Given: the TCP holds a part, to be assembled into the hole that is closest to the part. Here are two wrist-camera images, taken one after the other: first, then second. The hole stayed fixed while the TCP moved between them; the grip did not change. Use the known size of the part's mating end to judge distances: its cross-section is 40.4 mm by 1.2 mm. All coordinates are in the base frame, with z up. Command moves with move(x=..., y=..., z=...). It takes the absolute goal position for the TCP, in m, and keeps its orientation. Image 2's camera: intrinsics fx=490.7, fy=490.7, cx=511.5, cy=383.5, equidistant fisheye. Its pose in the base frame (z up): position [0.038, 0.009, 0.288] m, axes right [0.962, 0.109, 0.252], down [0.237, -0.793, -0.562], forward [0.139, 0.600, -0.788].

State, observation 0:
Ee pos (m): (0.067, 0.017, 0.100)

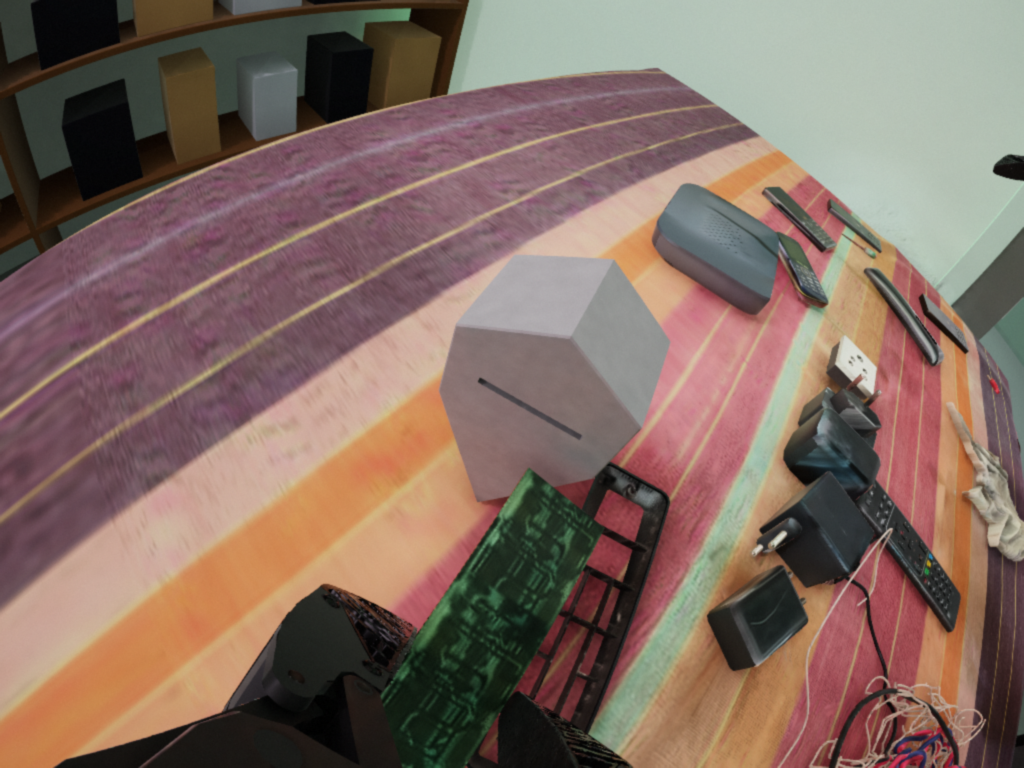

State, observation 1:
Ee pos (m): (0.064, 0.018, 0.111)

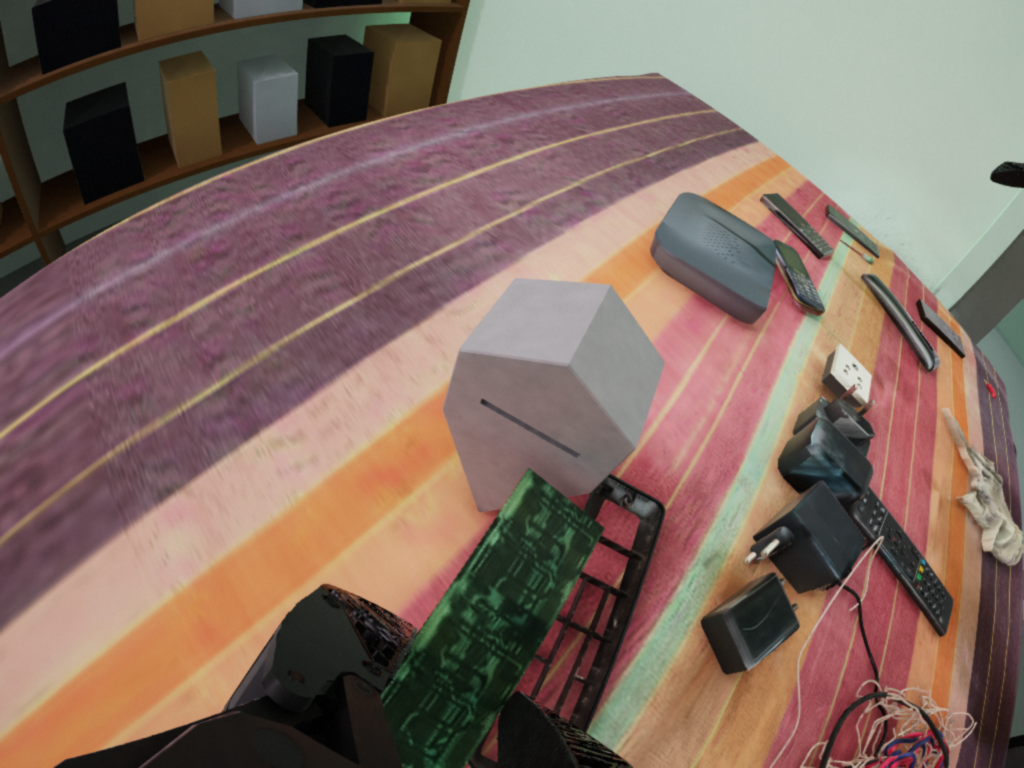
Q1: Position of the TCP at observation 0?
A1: (0.067, 0.017, 0.100)
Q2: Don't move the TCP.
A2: move(x=0.064, y=0.018, z=0.111)
